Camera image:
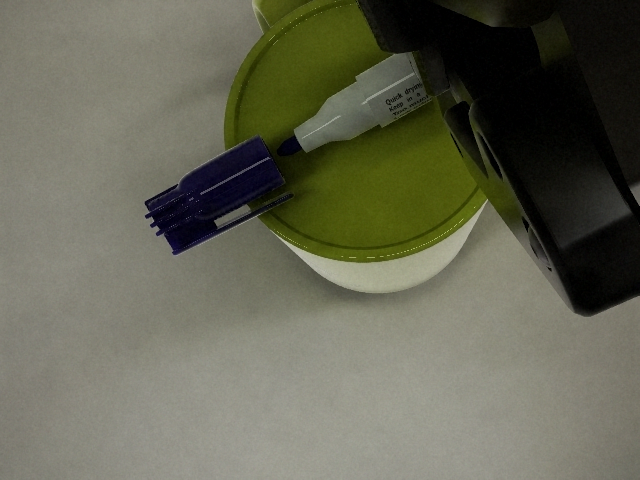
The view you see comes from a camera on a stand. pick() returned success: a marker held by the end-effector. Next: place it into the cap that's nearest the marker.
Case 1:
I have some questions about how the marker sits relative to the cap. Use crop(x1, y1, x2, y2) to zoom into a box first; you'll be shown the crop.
crop(250, 90, 390, 230)
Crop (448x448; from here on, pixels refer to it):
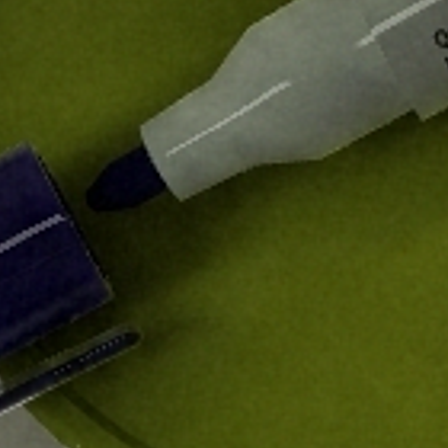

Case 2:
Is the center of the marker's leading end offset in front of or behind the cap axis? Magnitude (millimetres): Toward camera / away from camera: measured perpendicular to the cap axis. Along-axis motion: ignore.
Unclear from this view: somewhere between 8.0 mm in front and 22.0 mm behind. I'd look again from closer, or from another side.

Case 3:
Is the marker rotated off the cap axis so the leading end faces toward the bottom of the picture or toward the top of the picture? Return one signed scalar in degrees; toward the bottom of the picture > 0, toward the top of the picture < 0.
+1

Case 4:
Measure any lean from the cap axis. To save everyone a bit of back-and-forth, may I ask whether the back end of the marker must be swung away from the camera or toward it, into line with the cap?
Away

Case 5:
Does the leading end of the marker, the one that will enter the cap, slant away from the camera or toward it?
away

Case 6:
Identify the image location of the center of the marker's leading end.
(86, 205)

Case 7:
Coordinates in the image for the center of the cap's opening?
(72, 218)

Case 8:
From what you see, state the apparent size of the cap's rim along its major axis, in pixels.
154 px

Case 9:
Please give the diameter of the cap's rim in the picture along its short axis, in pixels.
6 px

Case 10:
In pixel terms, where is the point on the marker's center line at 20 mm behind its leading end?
(290, 90)

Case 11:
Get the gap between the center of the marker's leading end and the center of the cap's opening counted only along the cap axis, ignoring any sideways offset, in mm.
1.7 mm

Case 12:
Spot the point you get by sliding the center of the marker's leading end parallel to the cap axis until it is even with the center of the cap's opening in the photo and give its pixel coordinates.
(69, 214)

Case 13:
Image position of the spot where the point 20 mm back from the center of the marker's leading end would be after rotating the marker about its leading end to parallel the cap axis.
(292, 94)
